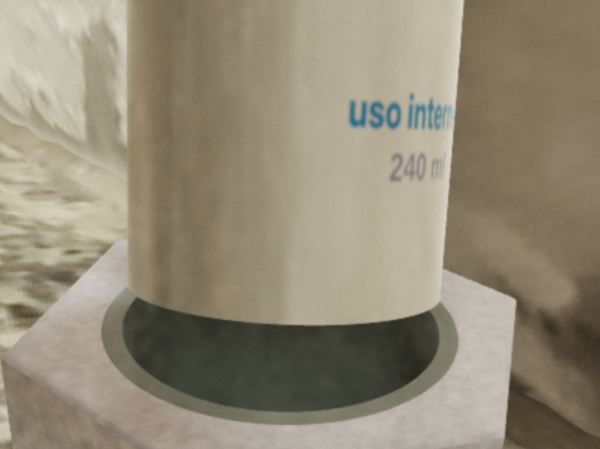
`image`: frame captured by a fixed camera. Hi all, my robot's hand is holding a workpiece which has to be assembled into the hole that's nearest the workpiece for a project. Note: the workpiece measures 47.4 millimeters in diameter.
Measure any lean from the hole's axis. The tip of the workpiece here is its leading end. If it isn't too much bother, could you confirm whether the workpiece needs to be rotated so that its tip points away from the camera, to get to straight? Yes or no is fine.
Yes
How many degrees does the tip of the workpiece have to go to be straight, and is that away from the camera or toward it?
15.2°, away from the camera
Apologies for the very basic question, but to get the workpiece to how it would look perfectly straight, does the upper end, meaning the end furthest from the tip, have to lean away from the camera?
No
